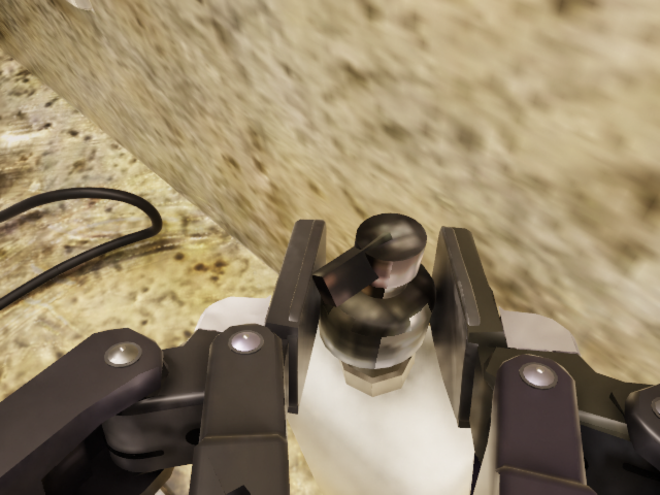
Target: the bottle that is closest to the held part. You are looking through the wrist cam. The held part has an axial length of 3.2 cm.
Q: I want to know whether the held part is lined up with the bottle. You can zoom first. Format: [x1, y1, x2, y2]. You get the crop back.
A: [240, 150, 520, 430]
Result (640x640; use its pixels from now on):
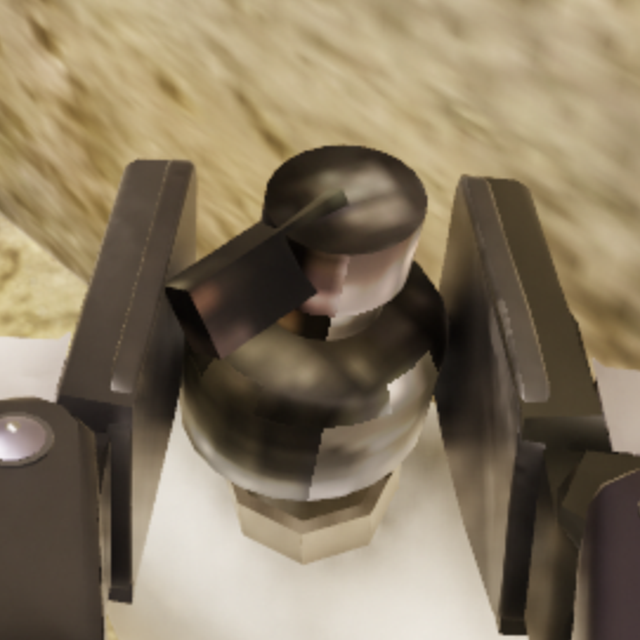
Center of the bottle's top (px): (308, 447)
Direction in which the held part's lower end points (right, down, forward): [-0.07, 0.68, 0.73]
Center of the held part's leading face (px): (302, 401)
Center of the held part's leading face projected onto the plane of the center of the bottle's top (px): (304, 448)
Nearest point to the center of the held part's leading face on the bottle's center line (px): (307, 401)
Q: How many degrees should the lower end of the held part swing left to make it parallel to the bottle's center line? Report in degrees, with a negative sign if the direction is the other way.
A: -8
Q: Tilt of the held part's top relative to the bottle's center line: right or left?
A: Right
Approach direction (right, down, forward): [0.08, 0.56, 0.82]
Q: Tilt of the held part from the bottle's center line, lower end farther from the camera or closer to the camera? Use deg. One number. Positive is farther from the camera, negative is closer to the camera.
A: -9
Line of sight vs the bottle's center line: 25°
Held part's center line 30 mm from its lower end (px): (345, 198)
